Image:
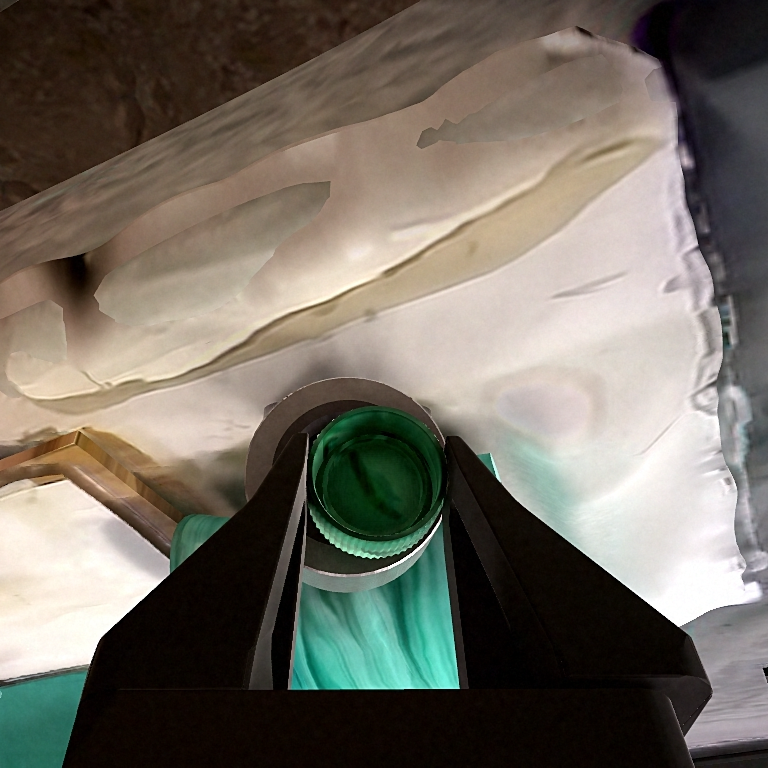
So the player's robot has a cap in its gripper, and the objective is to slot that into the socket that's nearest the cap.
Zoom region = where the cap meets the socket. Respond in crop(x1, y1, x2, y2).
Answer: crop(210, 320, 530, 640)
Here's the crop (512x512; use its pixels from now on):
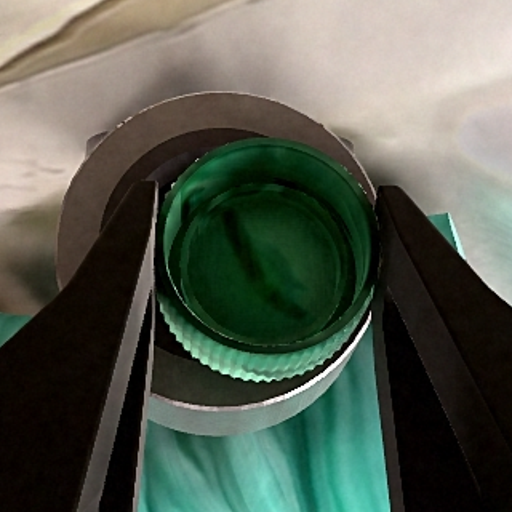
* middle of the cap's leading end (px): (261, 275)
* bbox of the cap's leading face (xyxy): [154, 176, 367, 383]
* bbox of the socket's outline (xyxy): [119, 146, 323, 341]
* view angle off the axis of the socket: 17°
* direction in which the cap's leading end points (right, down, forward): [-0.07, 0.41, 0.91]
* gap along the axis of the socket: 13.4 mm
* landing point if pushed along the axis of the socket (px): (257, 298)
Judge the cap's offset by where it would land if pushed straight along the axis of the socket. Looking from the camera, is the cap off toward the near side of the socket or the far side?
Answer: Near side
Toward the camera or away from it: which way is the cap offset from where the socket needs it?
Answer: Toward
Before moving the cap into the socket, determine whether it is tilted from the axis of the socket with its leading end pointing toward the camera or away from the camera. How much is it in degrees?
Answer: 0°
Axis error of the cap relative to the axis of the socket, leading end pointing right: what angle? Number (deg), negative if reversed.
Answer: 0
